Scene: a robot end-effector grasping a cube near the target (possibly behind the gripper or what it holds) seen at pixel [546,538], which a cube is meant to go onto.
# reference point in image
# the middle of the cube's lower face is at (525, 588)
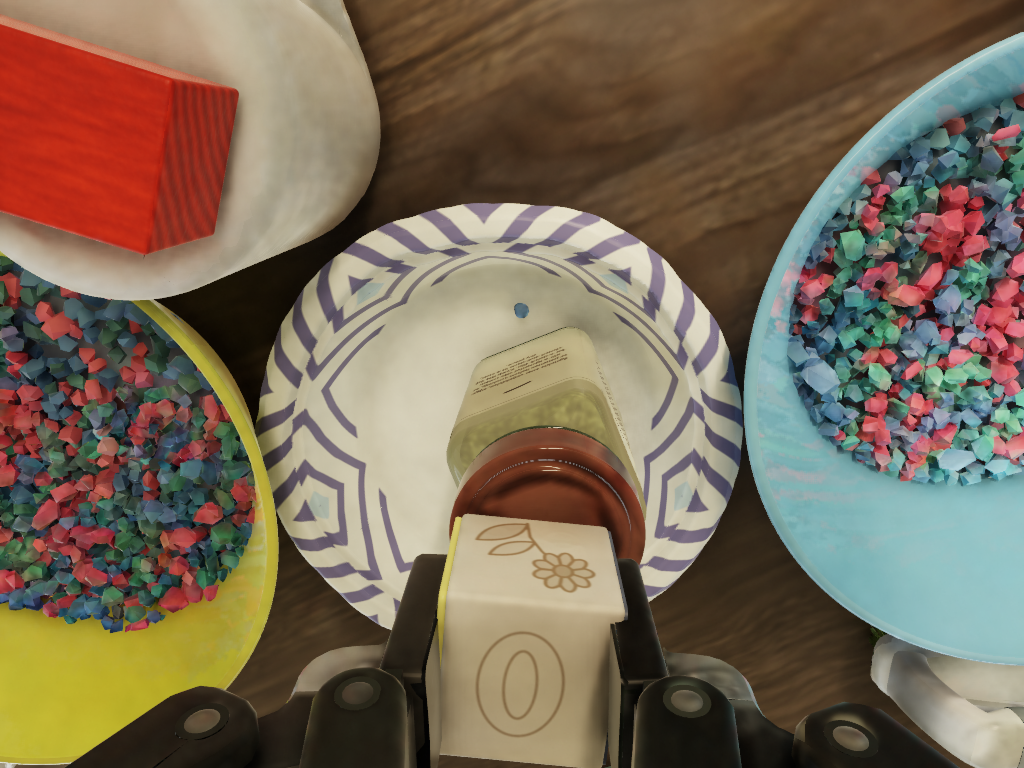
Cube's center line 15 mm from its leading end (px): (525, 631)
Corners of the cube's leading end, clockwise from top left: (456, 510), (610, 525), (591, 661), (445, 647)
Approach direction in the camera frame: [0.04, -0.30, 0.95]
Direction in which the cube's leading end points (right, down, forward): [0.02, -0.26, 0.97]
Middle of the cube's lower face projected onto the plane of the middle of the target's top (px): (527, 537)
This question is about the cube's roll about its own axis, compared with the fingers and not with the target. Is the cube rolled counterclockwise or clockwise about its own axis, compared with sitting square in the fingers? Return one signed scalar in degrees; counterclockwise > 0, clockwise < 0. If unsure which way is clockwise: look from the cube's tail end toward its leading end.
-5.2
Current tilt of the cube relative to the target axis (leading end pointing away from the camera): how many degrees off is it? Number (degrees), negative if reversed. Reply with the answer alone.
+2.1
